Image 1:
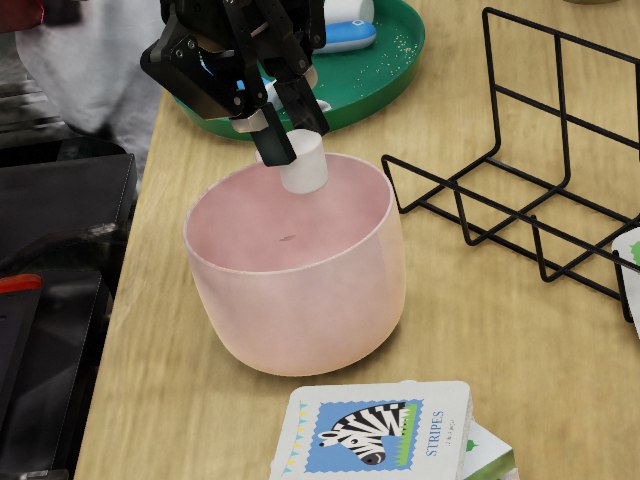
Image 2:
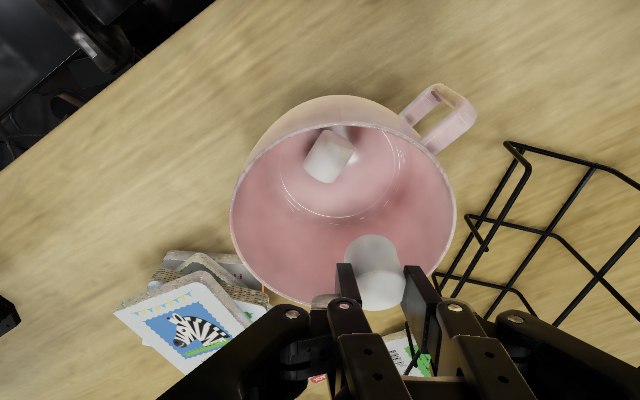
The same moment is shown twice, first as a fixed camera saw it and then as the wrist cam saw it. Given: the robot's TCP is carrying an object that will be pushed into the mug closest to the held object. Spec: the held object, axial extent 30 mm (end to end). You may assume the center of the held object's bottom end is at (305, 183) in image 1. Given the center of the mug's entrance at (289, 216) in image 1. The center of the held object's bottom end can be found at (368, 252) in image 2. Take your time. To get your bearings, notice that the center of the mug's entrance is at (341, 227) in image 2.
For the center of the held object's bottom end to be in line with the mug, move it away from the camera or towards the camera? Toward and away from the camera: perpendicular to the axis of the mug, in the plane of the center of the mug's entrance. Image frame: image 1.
towards
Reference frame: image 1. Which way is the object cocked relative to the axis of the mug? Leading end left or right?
left
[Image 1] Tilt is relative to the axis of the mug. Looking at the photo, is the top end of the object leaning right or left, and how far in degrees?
Right, 2°
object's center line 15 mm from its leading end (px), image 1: (301, 162)
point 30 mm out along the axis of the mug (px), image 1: (279, 173)
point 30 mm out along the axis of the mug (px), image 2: (343, 262)
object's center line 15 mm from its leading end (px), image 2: (373, 271)
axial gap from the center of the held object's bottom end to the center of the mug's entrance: 15 mm
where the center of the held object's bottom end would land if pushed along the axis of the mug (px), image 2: (366, 235)
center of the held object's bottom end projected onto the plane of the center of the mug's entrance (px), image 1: (310, 204)
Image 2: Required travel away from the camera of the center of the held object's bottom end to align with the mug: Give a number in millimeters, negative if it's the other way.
-7
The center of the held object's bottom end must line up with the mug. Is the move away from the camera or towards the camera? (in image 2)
towards
